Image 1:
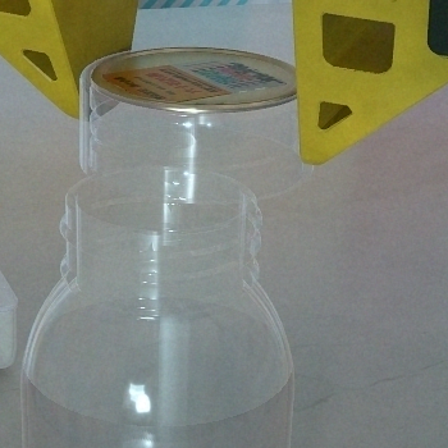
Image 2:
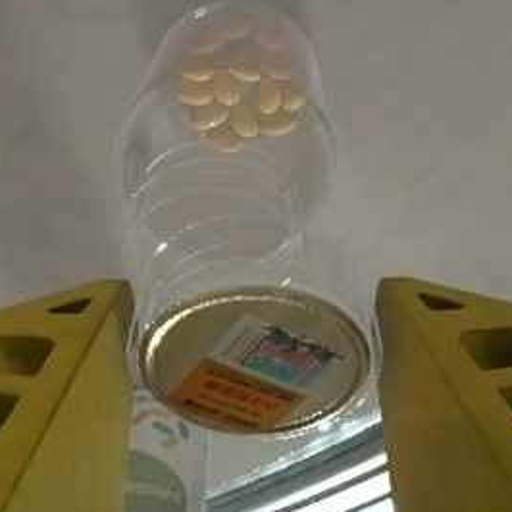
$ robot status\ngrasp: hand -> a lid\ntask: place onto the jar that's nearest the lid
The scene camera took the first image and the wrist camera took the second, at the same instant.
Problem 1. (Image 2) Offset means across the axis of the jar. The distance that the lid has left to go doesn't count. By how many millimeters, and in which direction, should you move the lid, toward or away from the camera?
1.9 mm toward the camera
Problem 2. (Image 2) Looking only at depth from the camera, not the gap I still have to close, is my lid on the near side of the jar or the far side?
It's on the far side.
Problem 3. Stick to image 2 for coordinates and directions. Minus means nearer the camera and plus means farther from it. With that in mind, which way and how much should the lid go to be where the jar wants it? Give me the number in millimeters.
-1.9 mm
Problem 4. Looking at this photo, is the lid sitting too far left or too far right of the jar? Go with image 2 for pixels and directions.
It's sitting too far right.
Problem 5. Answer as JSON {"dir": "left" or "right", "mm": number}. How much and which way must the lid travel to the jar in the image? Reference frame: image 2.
{"dir": "left", "mm": 7.7}
